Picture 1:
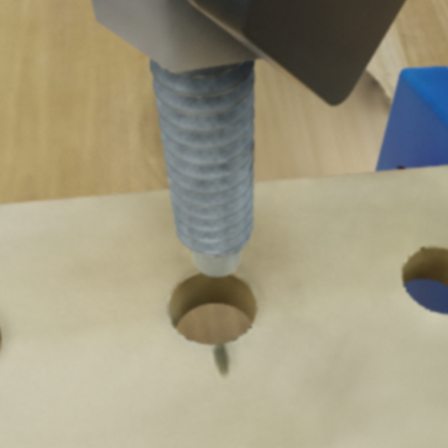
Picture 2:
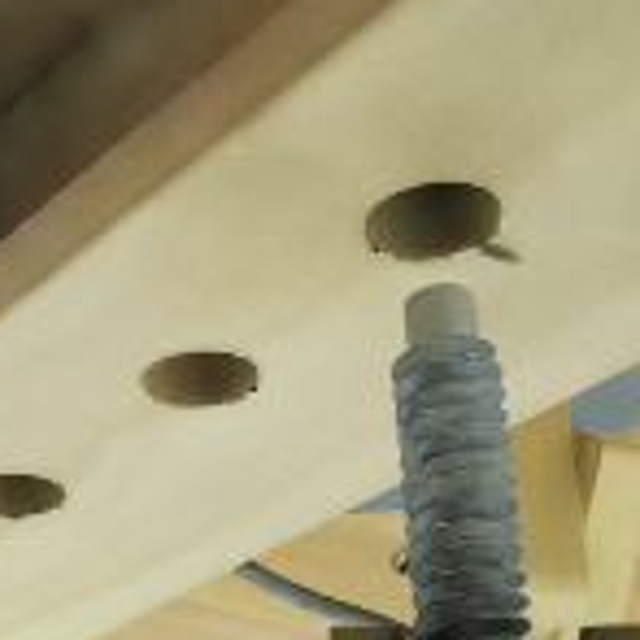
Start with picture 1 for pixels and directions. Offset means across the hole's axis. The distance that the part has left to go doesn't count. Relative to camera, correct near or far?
Near
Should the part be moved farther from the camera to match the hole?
No
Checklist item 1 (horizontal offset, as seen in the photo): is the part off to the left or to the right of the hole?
Right
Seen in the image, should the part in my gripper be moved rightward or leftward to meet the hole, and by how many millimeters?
Leftward, 1.1 mm
